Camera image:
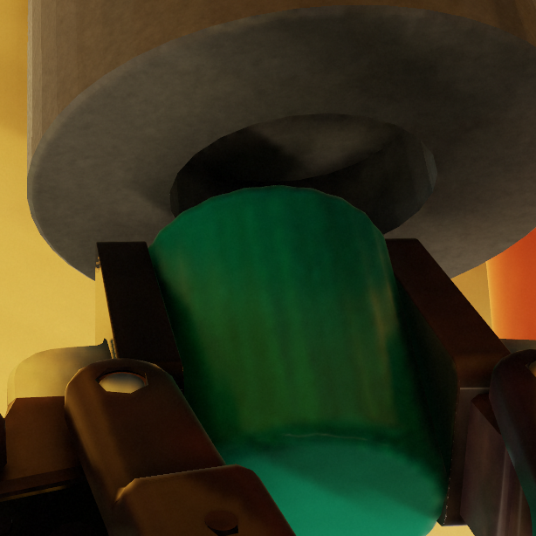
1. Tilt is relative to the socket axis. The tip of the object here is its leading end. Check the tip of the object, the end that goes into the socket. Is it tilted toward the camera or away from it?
Away from it
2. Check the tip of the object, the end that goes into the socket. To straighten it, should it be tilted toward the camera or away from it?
Toward the camera
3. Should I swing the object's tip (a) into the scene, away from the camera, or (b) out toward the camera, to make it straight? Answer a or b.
b
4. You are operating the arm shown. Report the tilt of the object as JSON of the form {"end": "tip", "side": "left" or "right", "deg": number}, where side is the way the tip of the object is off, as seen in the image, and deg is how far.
{"end": "tip", "side": "left", "deg": 2}
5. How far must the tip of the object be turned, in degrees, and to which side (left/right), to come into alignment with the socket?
2 degrees, right
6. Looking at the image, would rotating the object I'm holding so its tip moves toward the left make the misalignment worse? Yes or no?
Yes
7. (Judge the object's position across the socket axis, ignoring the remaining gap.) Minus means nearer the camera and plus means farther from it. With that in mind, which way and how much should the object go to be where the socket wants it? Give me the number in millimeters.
-3.0 mm
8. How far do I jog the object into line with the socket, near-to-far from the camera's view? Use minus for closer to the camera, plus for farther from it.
-3.0 mm
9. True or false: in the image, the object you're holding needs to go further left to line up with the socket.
False
